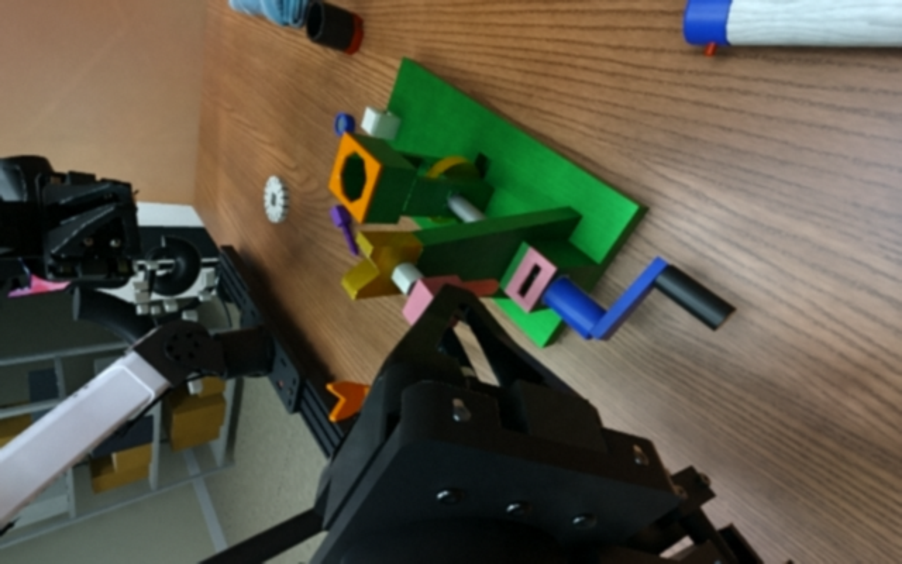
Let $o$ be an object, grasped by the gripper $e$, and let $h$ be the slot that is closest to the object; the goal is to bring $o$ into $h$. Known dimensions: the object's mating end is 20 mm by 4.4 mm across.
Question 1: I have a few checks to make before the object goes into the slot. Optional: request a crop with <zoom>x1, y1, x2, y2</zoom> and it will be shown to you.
<zoom>380, 190, 580, 390</zoom>
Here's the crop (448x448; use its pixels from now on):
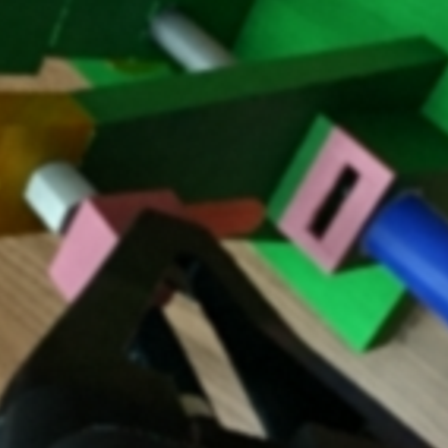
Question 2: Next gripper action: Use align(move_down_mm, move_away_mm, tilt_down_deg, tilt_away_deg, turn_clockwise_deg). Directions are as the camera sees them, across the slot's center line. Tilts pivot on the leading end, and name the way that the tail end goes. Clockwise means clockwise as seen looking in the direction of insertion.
align(-5.5, 2.8, 0, -1, -3)
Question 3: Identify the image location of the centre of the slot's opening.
(331,202)
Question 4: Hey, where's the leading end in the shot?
(245,237)
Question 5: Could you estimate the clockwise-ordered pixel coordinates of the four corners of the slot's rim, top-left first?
(344,161), (360,175), (319,241), (304,227)
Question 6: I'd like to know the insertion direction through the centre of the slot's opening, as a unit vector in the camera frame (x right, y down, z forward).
[0.71, -0.07, 0.70]
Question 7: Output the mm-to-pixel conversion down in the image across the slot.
4.0
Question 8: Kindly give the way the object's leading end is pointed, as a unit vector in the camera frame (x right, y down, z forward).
[0.73, -0.07, 0.68]
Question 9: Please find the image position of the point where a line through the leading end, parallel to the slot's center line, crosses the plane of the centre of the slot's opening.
(344,222)
